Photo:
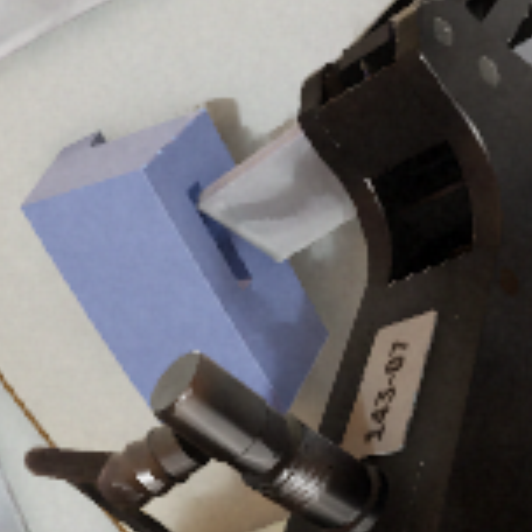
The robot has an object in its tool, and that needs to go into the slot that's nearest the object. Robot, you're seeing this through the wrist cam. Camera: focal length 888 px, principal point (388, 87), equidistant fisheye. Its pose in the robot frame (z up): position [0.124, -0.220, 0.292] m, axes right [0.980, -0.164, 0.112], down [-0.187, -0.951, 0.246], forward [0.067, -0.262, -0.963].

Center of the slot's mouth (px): (220, 236)
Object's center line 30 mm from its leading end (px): (318, 178)
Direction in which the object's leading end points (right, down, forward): [-0.75, 0.51, 0.41]
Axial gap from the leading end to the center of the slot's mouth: 3.8 mm
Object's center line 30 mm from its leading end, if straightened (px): (331, 207)
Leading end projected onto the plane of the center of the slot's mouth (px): (227, 233)

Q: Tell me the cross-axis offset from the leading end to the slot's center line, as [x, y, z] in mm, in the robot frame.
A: [-1.8, 0.7, 3.3]

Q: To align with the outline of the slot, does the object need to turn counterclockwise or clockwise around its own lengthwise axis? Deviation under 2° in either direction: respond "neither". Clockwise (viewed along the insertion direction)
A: Clockwise

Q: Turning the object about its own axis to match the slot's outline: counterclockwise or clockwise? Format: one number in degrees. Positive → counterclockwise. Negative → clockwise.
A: -25

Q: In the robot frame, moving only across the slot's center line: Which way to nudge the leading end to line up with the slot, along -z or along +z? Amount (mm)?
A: +z, 3.3 mm

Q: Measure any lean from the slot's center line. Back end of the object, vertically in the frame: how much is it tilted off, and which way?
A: 15°, up

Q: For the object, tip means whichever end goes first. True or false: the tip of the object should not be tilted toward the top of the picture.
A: False

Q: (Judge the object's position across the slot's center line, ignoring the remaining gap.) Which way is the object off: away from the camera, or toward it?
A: away

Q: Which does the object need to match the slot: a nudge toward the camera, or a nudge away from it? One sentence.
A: It needs a nudge toward the camera.
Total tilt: 15°
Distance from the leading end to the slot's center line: 3.8 mm
